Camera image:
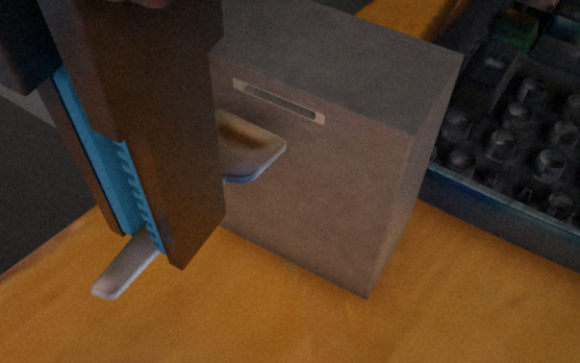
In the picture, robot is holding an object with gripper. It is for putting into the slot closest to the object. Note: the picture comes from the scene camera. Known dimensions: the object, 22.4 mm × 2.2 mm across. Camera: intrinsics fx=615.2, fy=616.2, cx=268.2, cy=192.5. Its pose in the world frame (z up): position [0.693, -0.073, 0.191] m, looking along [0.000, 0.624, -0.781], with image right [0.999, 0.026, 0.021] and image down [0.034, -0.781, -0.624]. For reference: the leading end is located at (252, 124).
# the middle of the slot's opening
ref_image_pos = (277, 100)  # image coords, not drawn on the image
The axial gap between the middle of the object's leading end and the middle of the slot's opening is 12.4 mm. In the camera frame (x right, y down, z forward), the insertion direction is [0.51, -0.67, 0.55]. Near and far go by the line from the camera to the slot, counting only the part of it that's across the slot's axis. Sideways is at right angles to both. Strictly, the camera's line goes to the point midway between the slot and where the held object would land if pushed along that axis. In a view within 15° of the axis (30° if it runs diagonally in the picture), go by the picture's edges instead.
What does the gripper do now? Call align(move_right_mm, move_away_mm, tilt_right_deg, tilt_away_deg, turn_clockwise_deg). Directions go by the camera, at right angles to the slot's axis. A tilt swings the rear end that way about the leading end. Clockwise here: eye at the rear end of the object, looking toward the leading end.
align(1.0, 1.2, 1, 1, 1)
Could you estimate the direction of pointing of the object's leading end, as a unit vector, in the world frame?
[0.50, 0.87, -0.02]
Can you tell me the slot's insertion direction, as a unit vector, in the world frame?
[0.49, 0.87, 0.00]
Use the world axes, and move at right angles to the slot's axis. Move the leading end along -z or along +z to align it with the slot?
-z
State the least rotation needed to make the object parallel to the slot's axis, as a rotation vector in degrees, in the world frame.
[1, -1, 1]
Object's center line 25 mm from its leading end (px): (196, 186)
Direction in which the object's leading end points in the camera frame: [0.52, -0.65, 0.56]
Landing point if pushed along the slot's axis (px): (276, 96)
